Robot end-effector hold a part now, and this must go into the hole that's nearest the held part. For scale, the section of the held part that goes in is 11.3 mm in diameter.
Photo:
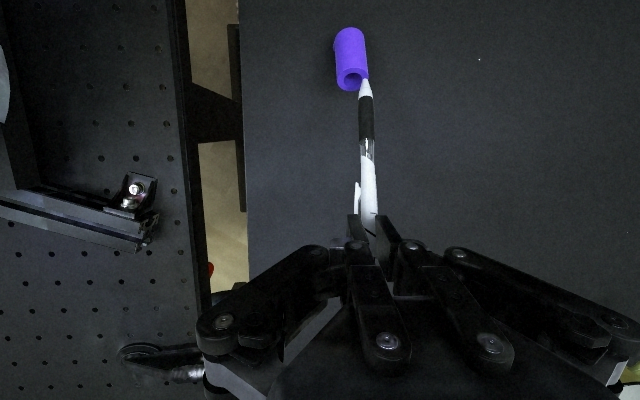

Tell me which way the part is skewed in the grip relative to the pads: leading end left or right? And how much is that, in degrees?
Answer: 2 degrees right
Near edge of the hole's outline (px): (351, 72)
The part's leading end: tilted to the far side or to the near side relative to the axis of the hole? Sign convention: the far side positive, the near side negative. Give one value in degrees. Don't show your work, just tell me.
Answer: 0
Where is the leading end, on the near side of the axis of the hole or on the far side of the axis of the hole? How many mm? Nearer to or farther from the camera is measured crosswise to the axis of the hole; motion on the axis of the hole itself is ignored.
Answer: 1 mm to the near side
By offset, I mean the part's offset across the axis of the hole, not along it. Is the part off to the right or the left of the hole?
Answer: It's off to the right.
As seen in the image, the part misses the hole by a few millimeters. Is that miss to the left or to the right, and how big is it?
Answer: To the right, 9 mm
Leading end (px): (365, 80)
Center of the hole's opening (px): (352, 79)
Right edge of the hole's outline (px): (362, 78)
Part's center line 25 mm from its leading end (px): (365, 107)
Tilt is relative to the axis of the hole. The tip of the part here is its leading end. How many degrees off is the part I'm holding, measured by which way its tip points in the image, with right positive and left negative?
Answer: 3°
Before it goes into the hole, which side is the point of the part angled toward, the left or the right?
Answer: It's angled toward the right.
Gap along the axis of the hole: 4 mm
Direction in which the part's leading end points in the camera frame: [0.03, -0.93, 0.35]
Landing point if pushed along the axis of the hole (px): (364, 76)
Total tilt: 3 degrees
